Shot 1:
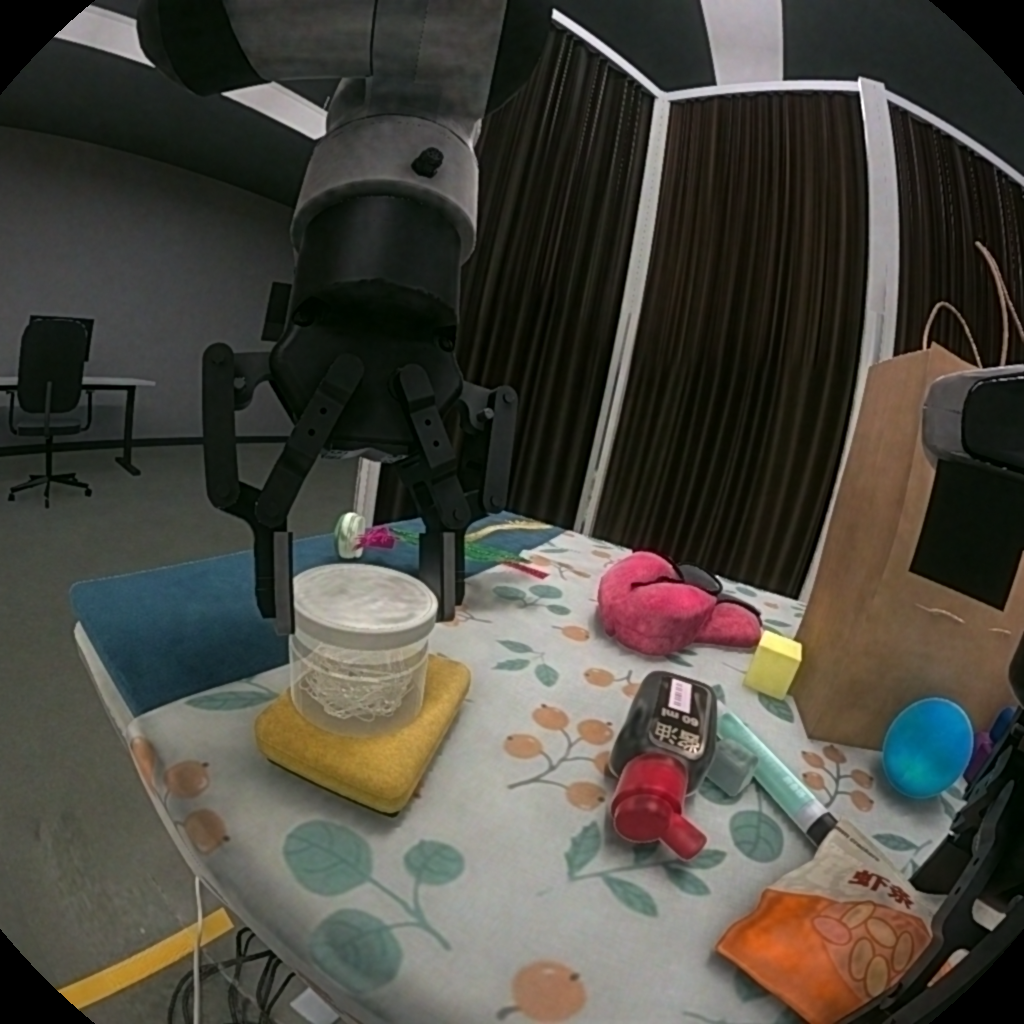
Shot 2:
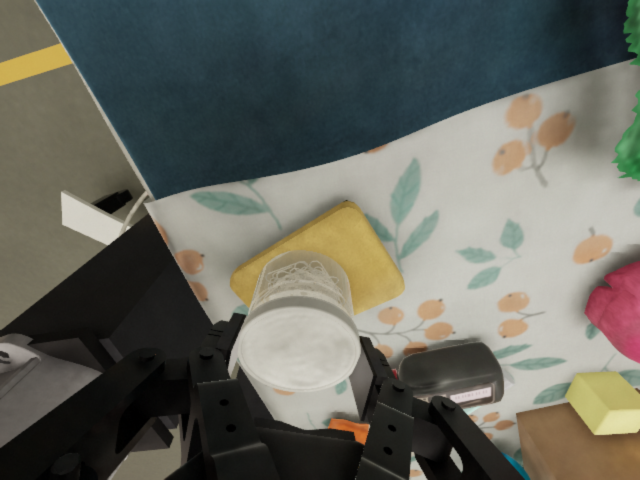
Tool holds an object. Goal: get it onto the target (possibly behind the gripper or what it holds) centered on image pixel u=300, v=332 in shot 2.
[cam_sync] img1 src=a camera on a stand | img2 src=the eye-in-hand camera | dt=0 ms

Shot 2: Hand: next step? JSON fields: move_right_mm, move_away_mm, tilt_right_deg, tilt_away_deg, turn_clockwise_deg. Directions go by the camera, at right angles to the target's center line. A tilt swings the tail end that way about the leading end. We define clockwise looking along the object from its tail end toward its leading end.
{"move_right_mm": -0.1, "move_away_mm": 0.2, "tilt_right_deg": 0, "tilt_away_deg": 0, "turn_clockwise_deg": 0}
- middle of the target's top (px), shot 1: (360, 624)
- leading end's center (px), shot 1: (361, 610)
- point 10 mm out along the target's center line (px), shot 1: (361, 603)
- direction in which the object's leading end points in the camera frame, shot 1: [-0.19, 0.96, 0.22]
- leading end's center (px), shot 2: (299, 341)
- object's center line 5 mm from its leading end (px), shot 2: (299, 349)
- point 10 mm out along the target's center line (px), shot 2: (299, 347)
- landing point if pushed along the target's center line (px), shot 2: (300, 331)
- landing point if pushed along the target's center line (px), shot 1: (360, 624)
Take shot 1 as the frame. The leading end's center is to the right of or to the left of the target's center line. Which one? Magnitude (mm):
0.0 mm
